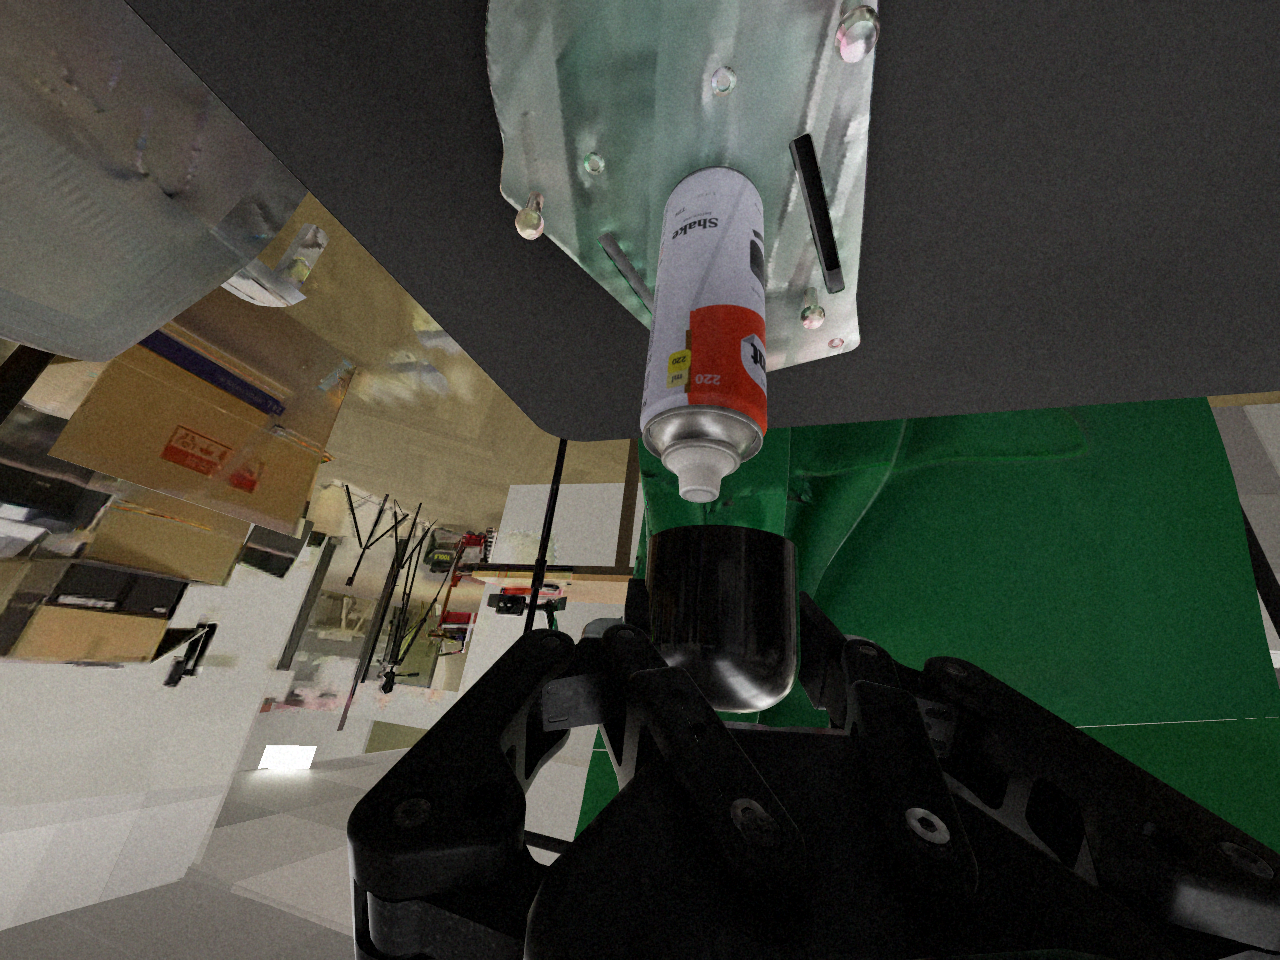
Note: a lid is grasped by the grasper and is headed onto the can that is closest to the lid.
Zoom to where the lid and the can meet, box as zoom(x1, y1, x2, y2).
zoom(580, 440, 880, 740)
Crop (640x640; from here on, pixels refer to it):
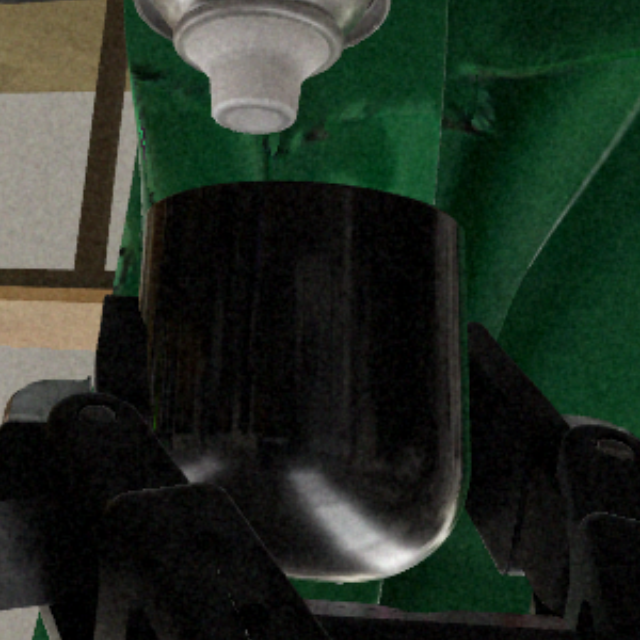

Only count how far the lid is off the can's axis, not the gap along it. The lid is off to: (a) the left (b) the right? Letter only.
b

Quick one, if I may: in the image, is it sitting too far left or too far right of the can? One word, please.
right

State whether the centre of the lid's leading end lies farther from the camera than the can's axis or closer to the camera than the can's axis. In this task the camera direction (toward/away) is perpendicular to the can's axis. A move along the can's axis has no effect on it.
Closer

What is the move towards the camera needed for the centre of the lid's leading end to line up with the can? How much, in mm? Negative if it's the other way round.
-2.9
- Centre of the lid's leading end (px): (300, 231)
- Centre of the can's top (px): (253, 119)
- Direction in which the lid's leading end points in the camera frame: [0.10, -0.91, 0.41]
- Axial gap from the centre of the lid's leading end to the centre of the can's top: 21.5 mm
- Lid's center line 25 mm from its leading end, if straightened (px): (296, 382)
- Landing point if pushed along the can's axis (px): (303, 115)
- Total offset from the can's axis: 9.4 mm
